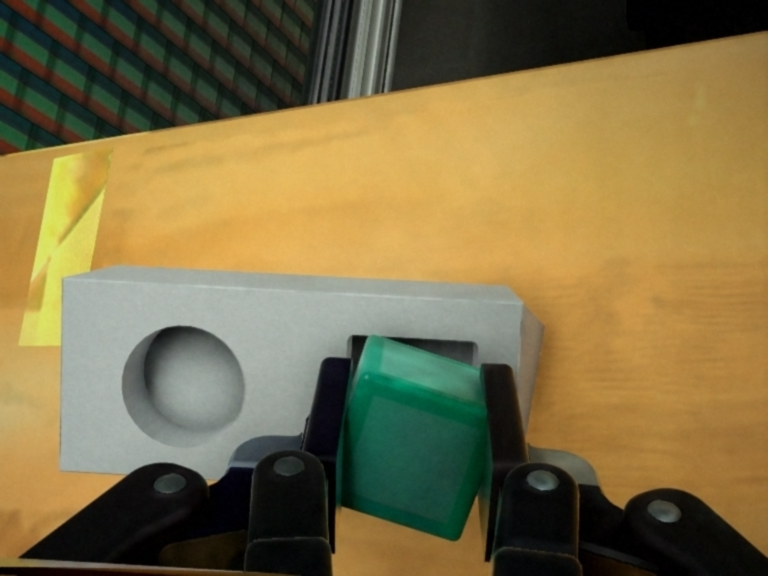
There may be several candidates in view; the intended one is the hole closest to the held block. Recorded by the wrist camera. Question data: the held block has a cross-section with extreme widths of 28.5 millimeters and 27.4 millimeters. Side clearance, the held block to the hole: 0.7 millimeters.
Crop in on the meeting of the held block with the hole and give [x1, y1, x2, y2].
[320, 310, 550, 540]
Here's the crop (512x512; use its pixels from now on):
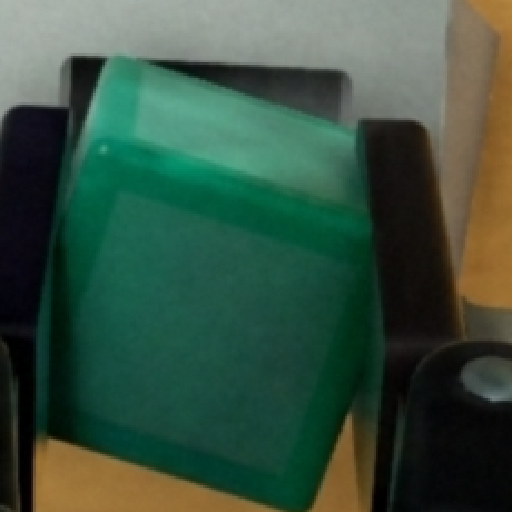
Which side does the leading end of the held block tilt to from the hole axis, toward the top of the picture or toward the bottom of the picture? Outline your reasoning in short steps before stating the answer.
Leading end at [204, 219]
20 mm back along its center line: [203, 293]
If it were straight, that would be at [202, 271]
The difference has a component of 23.2 px toward the bottom of the picture
At about 10.97 px/mm, that's 23.2 / 10.97 = 2.1 mm
Its tail end leans asin(2.1 / 20) = 6° that way, so its leading end points toward the top of the picture
=> up
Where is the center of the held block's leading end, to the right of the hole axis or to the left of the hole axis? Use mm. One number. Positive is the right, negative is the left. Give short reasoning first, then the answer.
Leading end at [204, 219], hole at [199, 200]
Gap along the axis ≈ 8.4 mm
Pushed straight in, it lands at [204, 200]
Its miss has a component of 5.2 px to the right
Scale that way ≈ 9.71 px/mm
Offset = 5.2 / 9.71 = 0.5 mm
=> 0.5
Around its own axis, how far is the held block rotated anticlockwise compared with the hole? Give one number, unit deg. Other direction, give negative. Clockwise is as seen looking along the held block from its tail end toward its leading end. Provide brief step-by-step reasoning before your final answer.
Across its leading end, its midline runs from [66, 174] to [340, 263]
Matched to the hole, that would run from [60, 211] to [348, 226]
So it's rolled about 15° clockwise
=> -15
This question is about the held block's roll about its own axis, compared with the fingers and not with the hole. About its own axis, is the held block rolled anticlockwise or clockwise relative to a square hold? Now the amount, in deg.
clockwise, 15°
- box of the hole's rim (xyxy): [48, 54, 353, 345]
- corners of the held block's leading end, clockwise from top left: [109, 47], [386, 137], [295, 384], [25, 298]
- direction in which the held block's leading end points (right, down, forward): [0.03, -0.21, 0.98]
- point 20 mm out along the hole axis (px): [197, 248]
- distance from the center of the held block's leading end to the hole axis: 0.5 mm
